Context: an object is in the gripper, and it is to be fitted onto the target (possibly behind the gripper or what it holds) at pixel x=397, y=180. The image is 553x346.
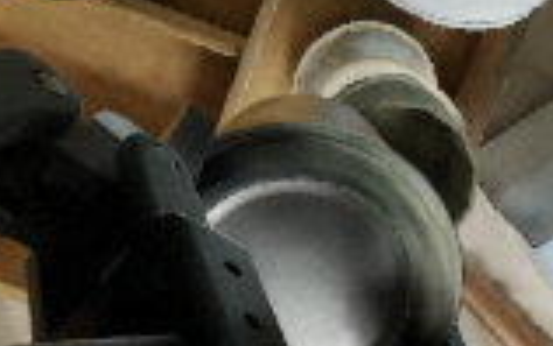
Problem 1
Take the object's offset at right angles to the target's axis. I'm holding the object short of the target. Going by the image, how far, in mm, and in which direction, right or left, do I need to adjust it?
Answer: 26 mm, right
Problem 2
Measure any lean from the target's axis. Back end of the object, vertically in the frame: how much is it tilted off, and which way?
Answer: 5°, down
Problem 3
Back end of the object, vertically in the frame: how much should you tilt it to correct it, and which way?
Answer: 5°, up
